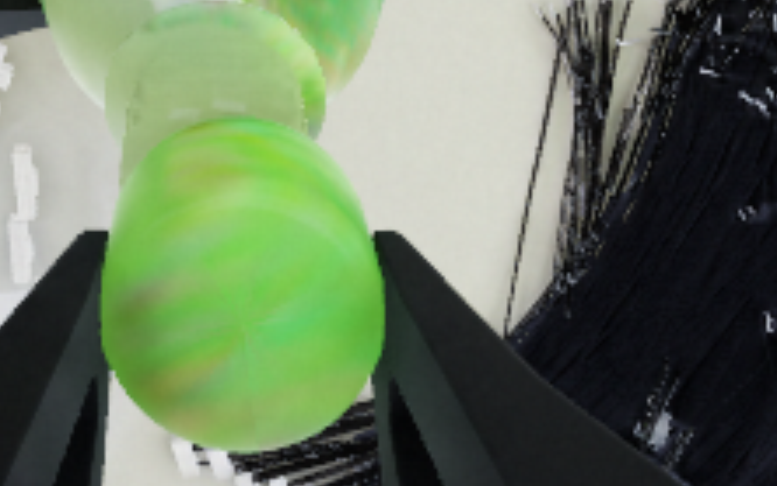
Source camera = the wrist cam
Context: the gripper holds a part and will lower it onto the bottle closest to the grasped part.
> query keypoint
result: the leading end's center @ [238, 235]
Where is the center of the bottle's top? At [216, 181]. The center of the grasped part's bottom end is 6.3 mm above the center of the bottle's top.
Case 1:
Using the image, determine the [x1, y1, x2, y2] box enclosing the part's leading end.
[113, 114, 364, 353]
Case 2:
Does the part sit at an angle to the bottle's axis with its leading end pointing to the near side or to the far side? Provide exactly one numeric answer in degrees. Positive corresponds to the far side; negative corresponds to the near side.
15
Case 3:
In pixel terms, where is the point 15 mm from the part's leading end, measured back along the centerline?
[240, 300]
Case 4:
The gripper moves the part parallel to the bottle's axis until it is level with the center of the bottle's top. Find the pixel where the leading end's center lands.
[236, 200]
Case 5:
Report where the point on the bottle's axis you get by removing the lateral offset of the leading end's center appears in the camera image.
[217, 216]
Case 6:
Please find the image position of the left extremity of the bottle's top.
[118, 183]
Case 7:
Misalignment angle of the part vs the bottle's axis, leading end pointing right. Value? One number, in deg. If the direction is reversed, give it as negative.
0
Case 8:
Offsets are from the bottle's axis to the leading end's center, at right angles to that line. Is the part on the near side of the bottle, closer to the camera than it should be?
No
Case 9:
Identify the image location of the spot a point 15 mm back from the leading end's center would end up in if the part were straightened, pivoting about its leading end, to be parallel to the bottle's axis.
[241, 333]
